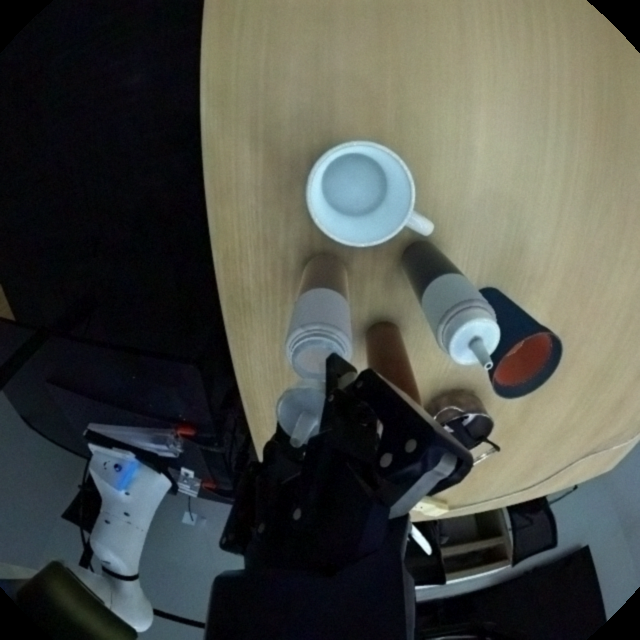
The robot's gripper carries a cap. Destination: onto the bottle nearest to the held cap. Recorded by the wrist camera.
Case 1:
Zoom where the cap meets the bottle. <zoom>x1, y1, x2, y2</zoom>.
<zoom>230, 280, 430, 480</zoom>
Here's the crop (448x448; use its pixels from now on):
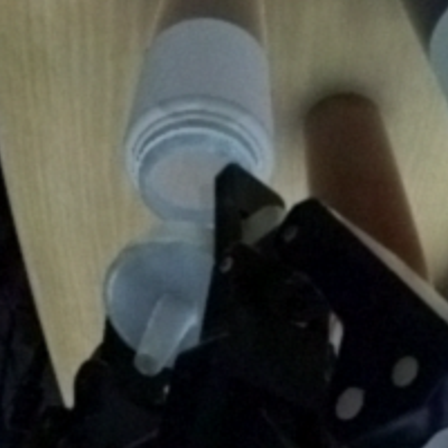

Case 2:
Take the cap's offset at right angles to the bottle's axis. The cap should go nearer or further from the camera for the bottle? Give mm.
Nearer, 4 mm.

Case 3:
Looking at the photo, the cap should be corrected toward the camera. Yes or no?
Yes

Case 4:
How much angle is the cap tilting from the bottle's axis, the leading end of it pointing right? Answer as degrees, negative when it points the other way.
12.9

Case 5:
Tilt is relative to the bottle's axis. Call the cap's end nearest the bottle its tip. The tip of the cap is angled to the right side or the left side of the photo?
It is angled to the right side.

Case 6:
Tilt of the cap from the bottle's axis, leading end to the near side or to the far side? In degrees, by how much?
17.3 degrees to the far side
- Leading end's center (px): [187, 288]
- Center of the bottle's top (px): [195, 190]
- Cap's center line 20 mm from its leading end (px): [164, 331]
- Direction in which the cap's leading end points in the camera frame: [0.25, -0.24, 0.94]
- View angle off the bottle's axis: 41.5 degrees
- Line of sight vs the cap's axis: 35.2 degrees
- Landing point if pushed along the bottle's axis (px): [195, 199]
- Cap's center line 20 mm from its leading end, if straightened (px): [182, 351]
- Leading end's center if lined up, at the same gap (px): [187, 279]
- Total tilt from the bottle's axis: 21.5 degrees
